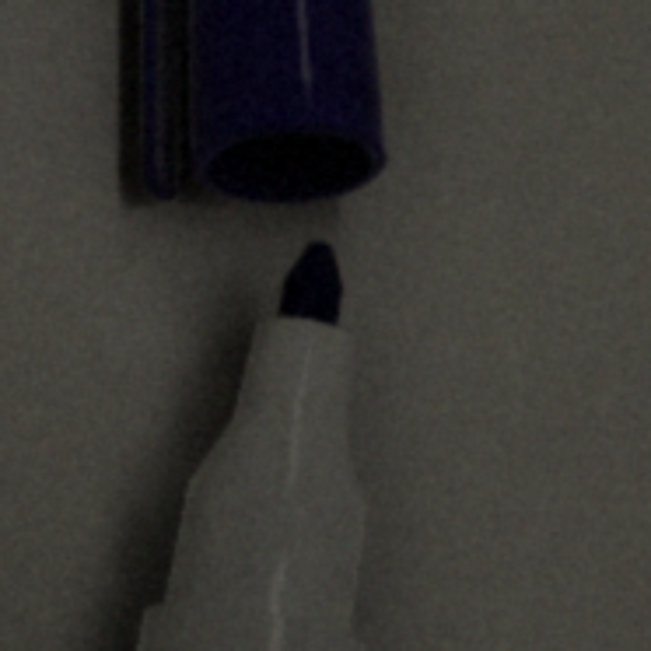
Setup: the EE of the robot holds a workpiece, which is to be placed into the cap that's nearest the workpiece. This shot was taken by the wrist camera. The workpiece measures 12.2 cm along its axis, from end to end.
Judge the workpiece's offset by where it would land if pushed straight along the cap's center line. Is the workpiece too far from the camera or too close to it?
Too close to the camera, by 5.4 mm.
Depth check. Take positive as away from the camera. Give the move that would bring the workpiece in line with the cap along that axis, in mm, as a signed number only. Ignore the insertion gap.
+5.4
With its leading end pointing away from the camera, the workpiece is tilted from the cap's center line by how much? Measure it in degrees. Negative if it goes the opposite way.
1
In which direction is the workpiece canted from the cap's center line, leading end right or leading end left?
Right
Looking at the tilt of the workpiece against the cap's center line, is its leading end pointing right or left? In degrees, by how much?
Right, 12°
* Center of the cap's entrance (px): (290, 168)
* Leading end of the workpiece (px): (321, 241)
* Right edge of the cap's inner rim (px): (372, 162)
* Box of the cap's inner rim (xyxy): [207, 132, 371, 200]
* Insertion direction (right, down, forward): [-0.07, -0.90, 0.43]
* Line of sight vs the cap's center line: 66°
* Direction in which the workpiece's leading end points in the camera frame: [0.15, -0.88, 0.45]
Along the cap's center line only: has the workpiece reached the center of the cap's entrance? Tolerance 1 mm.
No
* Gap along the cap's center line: 8.6 mm
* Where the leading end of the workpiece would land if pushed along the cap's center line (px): (314, 137)
